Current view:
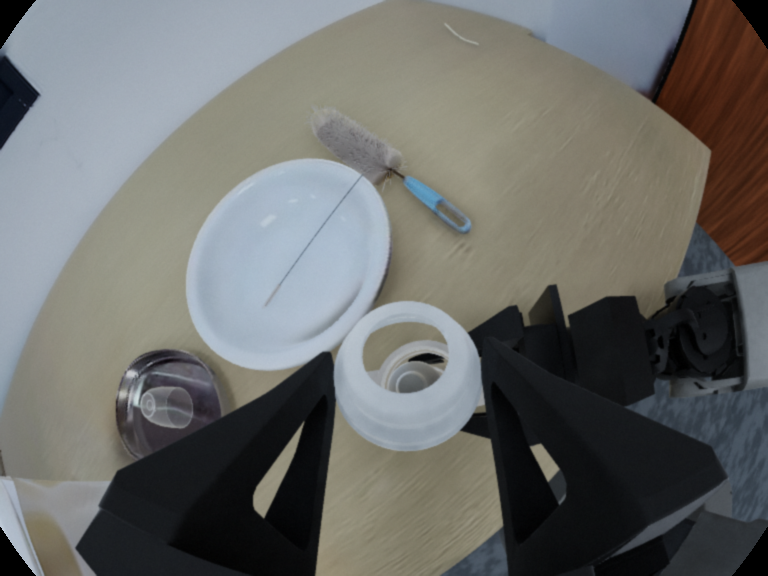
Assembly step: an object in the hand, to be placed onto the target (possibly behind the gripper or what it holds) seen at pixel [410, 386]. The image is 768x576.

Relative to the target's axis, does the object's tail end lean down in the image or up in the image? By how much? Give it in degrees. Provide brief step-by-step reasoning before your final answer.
Leading end at (407, 378)
20 mm back along its center line: (405, 356)
If it were straight, that would be at (401, 374)
The difference has a component of 18.4 px up in the image
At about 3.39 px/mm, that's 18.4 / 3.39 = 5.4 mm
Its tail end leans asin(5.4 / 20) = 16° that way, so its leading end points down in the image
=> up, 16 degrees
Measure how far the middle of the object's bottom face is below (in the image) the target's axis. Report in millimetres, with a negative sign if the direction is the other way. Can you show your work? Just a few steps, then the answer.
Leading end at (407, 378), target at (410, 386)
Gap along the axis ≈ 8.2 mm
Pushed straight on, it lands at (409, 379)
Its miss has a component of 6.4 px up in the image
Scale that way ≈ 2.62 px/mm
Offset = 6.4 / 2.62 = 2.4 mm
=> -2.4
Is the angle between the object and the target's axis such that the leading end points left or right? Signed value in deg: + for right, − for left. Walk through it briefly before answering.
Leading end at (407, 378)
20 mm back along its center line: (405, 356)
If it were straight, that would be at (401, 374)
The difference has a component of 4.5 px right
At about 3.43 px/mm, that's 4.5 / 3.43 = 1.3 mm
Its tail end leans asin(1.3 / 20) = 4° that way, so its leading end points left
=> -4
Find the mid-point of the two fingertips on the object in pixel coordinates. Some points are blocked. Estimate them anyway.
(407, 360)
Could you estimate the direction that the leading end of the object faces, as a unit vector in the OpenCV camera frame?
[0.10, 0.59, 0.80]
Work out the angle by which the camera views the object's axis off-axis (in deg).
19 degrees
